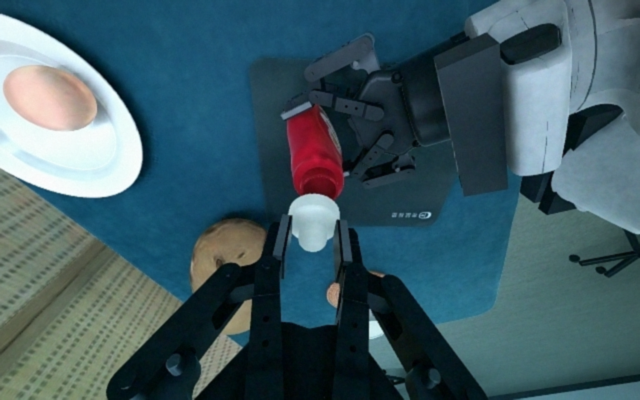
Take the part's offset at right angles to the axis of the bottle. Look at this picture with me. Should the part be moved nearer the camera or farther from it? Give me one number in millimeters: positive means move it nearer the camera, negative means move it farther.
+12.1 mm
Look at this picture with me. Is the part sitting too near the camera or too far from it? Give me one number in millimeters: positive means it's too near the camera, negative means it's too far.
-12.1 mm
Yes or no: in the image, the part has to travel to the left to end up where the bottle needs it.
No
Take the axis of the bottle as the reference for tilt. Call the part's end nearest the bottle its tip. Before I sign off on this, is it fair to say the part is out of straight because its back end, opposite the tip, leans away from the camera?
Yes
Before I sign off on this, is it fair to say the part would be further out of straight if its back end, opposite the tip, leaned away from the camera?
Yes
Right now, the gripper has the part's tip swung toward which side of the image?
Right
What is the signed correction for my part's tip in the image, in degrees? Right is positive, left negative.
-4°
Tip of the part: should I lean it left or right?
Left.
